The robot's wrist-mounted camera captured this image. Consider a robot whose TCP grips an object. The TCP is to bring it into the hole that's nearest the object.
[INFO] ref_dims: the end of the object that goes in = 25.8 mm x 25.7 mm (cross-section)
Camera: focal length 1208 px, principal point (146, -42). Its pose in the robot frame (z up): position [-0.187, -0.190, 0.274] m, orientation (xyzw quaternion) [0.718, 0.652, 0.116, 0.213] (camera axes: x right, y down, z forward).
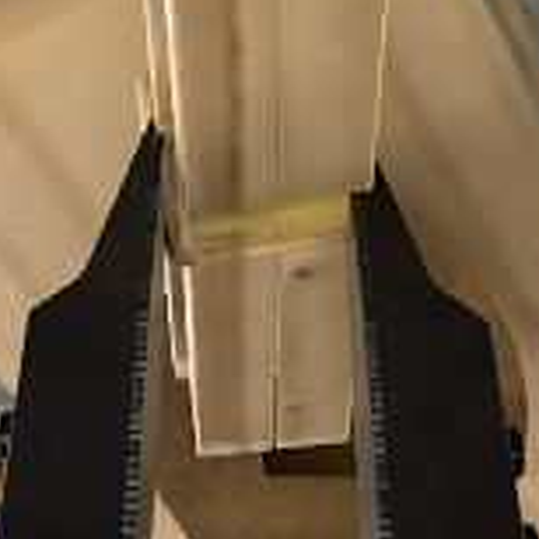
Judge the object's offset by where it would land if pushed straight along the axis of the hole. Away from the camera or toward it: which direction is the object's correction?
Toward the camera.
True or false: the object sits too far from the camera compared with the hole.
True
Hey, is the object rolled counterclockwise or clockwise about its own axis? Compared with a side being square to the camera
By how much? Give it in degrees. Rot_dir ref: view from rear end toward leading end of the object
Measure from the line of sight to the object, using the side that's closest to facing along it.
8° counterclockwise
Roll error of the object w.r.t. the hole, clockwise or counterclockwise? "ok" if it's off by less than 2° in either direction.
counterclockwise
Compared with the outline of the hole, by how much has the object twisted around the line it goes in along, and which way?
Anticlockwise, 8°.
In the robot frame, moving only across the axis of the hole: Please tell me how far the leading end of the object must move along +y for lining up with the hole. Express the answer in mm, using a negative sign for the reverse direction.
11
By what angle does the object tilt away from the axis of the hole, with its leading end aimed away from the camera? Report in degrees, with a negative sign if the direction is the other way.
-10
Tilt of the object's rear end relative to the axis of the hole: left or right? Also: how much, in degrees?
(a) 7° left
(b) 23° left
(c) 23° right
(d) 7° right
d
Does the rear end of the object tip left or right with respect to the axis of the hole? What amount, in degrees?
7° right
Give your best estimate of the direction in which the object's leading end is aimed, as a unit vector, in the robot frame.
[0.97, -0.08, -0.25]
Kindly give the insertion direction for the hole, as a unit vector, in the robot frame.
[0.90, 0.00, -0.43]
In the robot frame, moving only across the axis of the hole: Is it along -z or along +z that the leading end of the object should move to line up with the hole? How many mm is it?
0 mm
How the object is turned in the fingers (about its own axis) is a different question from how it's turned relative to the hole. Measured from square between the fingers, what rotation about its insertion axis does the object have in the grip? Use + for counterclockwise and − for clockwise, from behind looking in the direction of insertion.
8°
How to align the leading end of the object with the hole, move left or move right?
right
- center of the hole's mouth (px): (324, 389)
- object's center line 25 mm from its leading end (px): (254, 287)
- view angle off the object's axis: 29°
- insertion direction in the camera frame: [0.16, 0.60, 0.78]
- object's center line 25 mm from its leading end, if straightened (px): (239, 317)
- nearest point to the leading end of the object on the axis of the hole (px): (322, 373)
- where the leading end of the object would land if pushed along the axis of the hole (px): (258, 390)
